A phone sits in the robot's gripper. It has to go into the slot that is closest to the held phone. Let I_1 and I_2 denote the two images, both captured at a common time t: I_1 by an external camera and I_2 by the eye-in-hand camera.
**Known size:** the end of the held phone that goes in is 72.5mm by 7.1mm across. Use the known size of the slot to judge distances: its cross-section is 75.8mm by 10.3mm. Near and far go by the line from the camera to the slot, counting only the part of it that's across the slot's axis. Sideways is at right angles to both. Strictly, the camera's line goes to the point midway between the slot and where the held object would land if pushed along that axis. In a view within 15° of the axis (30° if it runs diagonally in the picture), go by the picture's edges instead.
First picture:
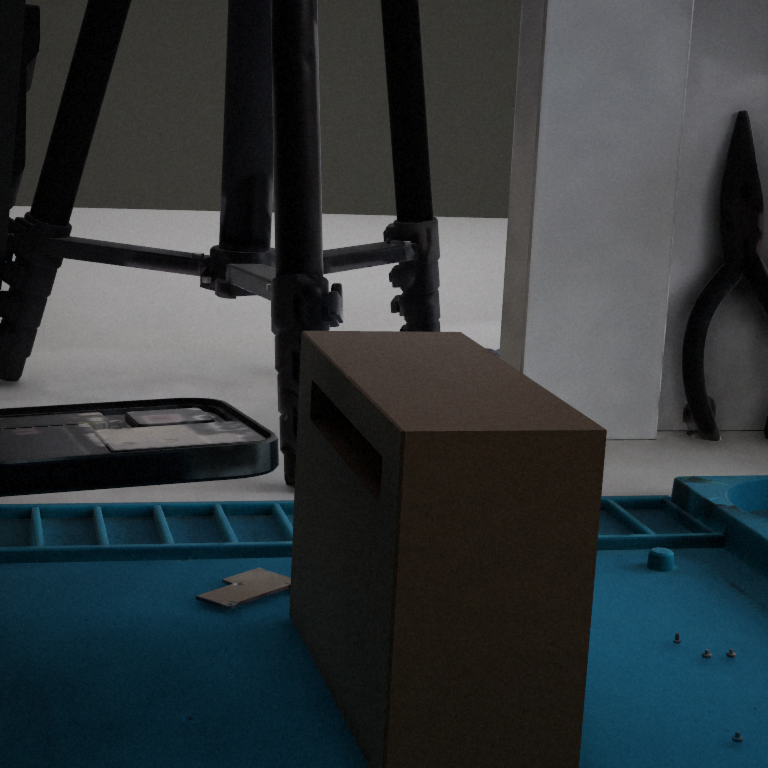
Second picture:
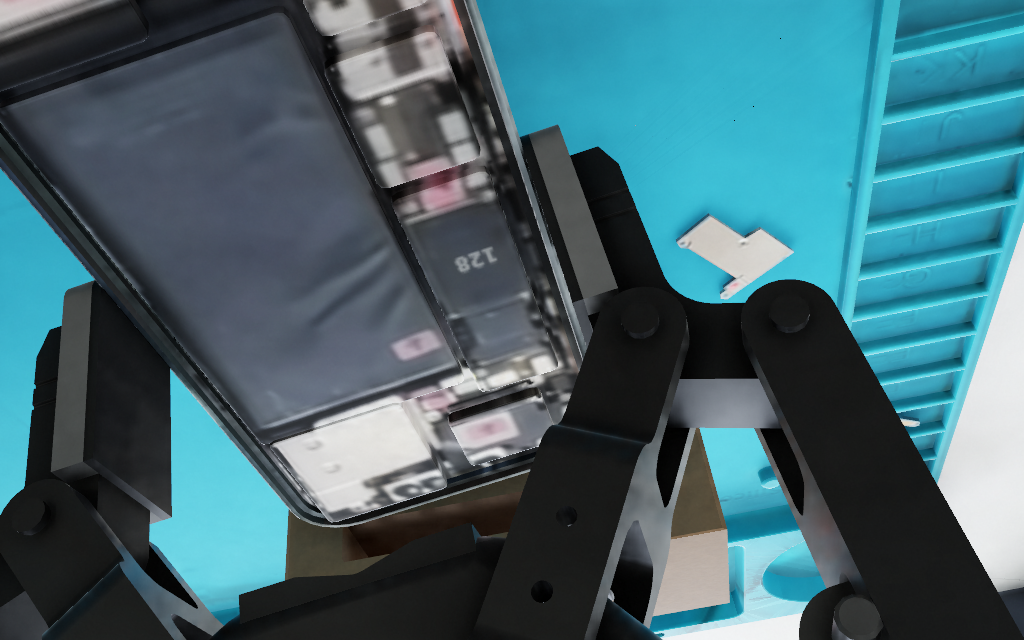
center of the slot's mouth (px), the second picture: (490, 515)
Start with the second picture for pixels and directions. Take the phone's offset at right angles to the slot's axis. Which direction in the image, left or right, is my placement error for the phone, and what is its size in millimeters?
Left, 2 mm
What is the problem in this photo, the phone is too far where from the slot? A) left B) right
A
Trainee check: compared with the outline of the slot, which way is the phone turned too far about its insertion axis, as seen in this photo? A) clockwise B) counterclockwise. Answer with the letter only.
B
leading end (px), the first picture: (251, 431)
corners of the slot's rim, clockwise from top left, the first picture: (311, 379), (382, 457), (379, 504), (310, 419)
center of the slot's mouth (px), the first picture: (342, 436)
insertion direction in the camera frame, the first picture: [0.97, 0.00, 0.24]
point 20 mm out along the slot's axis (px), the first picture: (257, 437)
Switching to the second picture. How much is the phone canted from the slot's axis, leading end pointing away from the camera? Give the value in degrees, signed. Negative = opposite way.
-4
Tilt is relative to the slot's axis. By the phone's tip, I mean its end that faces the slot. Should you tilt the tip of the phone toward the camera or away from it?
away
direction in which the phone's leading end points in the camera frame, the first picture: [0.95, -0.06, 0.30]
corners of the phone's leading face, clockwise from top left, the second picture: (340, 505), (584, 428), (591, 453), (342, 531)
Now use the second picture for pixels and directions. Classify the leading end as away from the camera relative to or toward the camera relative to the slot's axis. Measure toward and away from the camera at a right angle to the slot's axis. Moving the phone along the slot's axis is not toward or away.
toward
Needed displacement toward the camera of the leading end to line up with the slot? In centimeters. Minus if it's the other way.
-0.1
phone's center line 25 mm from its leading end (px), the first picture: (141, 438)
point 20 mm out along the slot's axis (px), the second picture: (473, 475)
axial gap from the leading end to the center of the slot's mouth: 2.2 cm
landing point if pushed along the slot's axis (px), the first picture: (345, 430)
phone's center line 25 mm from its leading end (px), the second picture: (428, 418)
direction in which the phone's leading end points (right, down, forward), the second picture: [0.26, 0.64, 0.72]
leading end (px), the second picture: (463, 480)
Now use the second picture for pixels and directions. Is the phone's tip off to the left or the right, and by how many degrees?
The right, 3°
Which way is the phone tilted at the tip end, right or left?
Right
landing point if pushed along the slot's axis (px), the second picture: (483, 524)
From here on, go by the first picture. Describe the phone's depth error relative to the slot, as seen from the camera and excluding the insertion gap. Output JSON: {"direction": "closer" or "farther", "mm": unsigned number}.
{"direction": "closer", "mm": 2}
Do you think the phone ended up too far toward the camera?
Yes
